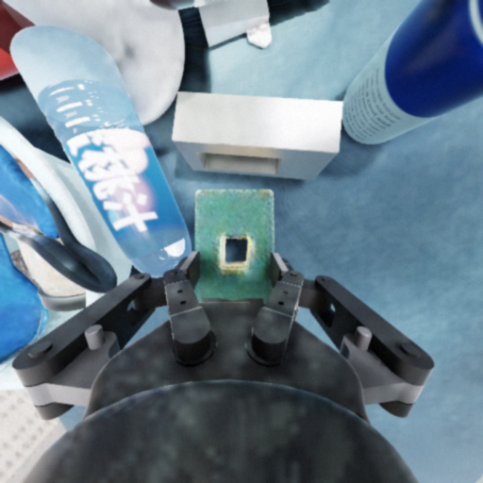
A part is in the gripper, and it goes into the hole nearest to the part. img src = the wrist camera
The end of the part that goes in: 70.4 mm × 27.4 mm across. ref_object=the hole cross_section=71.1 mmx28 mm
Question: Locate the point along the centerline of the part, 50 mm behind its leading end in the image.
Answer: [235, 244]
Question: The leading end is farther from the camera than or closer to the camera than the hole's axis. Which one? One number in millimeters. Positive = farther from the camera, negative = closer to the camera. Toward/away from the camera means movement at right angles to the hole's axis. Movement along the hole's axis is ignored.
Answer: 10
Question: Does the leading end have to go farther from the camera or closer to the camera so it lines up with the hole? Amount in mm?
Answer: closer, 10 mm
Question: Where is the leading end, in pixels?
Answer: [235, 192]
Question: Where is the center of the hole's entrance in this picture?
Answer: [239, 164]
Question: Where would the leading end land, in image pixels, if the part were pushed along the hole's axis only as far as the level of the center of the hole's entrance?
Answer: [237, 169]
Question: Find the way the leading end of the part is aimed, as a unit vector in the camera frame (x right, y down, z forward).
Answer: [0.00, -1.00, -0.04]
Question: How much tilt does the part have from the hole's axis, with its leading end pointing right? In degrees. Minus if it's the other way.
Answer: -6
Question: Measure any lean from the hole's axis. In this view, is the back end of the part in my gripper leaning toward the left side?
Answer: No
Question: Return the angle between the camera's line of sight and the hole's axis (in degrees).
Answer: 63 degrees
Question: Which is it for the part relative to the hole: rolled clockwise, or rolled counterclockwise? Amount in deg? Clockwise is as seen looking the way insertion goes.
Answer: clockwise, 3 degrees
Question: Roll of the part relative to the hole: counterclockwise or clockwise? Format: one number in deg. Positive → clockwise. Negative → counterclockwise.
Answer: 3
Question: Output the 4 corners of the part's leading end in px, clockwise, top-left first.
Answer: [196, 188], [272, 188], [267, 195], [203, 195]
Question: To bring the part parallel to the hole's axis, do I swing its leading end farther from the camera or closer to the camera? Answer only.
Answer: farther
